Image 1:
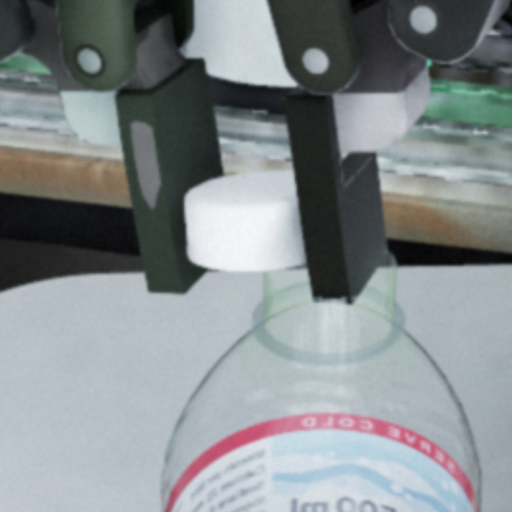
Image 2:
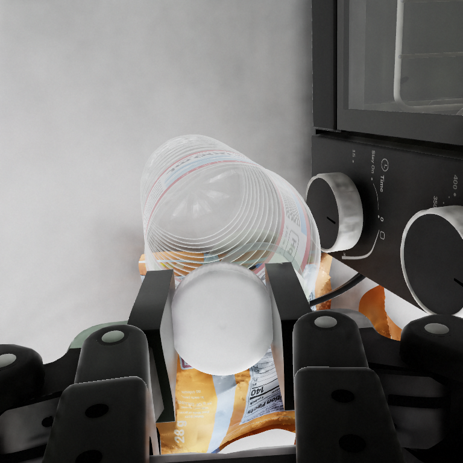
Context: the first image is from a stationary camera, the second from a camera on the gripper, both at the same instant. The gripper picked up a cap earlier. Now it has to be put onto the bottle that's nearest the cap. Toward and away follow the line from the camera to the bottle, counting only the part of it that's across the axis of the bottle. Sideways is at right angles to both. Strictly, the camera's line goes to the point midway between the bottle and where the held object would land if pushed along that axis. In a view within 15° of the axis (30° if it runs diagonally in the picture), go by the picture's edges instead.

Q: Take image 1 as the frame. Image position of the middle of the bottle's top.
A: (329, 316)
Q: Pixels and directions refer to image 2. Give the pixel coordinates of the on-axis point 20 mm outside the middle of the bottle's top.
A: (276, 318)
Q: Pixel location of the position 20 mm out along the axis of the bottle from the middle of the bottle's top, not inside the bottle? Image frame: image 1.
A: (331, 219)
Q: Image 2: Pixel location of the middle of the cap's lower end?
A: (221, 312)
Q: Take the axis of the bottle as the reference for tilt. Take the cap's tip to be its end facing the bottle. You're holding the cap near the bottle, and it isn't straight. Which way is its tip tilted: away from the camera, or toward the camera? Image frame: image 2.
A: away
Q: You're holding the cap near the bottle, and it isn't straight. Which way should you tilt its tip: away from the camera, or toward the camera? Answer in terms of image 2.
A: toward
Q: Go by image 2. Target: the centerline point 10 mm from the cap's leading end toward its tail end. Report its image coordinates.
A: (222, 323)
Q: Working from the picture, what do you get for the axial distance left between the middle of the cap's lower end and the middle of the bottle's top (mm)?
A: 11.9 mm
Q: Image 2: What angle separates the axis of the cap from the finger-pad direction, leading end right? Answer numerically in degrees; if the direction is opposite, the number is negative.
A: -0.4
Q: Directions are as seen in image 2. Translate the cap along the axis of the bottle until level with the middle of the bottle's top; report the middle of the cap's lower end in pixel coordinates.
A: (214, 295)
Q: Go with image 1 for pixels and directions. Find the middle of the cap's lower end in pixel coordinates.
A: (264, 247)
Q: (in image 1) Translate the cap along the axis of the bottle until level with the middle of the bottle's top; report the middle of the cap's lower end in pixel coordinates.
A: (264, 303)
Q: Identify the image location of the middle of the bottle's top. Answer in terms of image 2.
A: (258, 289)
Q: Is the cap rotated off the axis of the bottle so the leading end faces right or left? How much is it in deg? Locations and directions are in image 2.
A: Right, 4.0 degrees
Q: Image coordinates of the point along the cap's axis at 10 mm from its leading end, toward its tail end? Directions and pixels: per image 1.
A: (260, 193)
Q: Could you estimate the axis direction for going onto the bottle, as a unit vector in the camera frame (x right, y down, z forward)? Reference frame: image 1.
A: [-0.07, 0.90, 0.43]
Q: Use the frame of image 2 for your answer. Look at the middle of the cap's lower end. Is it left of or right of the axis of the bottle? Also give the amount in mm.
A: Left, 11.8 mm
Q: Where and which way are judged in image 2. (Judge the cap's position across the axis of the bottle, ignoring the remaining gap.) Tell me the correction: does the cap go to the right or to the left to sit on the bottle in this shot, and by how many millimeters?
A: To the right, 11.8 millimeters
